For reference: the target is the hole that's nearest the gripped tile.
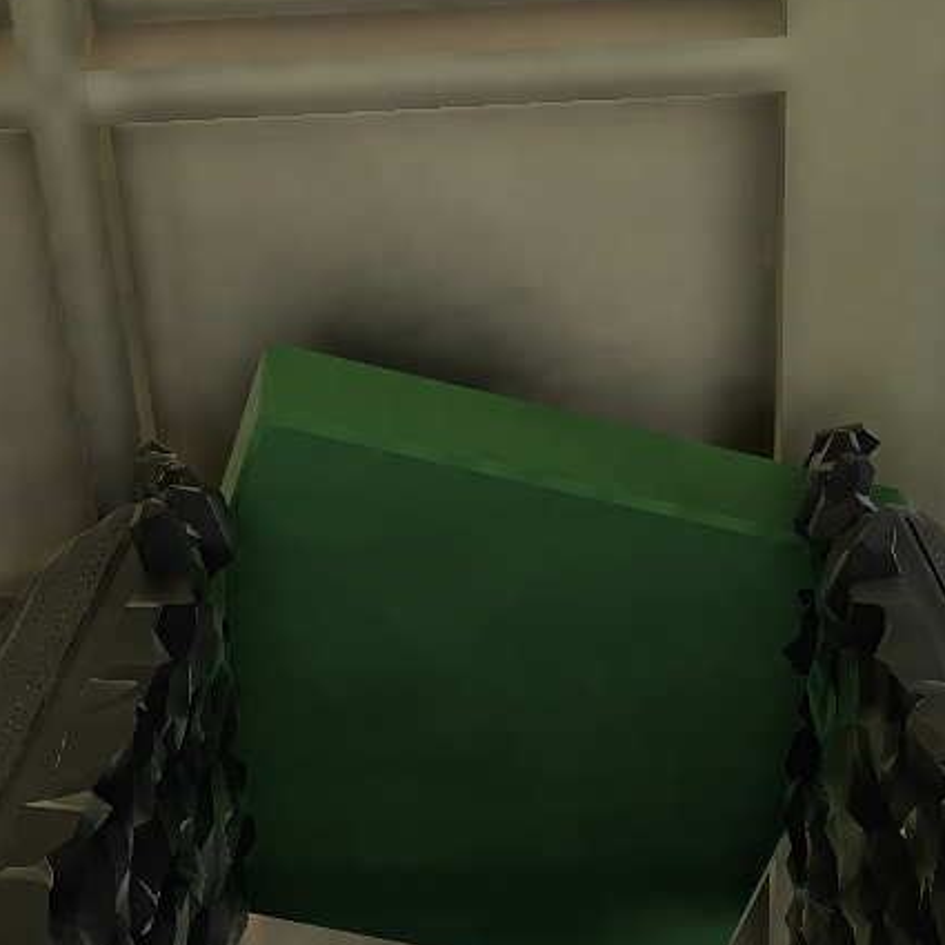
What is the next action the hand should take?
Turn the gripped tile 19.5° counterclockwise, as seen from its back end. Move the gripped tile 1.8 mm left and 6.1 mm toward the camera. Then push it straight in.

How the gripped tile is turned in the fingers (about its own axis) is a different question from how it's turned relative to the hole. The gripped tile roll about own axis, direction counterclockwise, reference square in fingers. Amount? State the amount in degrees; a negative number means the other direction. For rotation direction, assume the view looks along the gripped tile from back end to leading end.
-16.2

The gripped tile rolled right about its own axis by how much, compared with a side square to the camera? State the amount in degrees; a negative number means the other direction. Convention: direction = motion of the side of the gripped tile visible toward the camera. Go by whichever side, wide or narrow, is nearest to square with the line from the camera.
16.6
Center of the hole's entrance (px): [458, 383]
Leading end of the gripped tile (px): [500, 655]
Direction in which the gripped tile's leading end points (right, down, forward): [-0.02, -0.63, 0.78]
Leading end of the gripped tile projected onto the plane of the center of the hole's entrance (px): [500, 496]
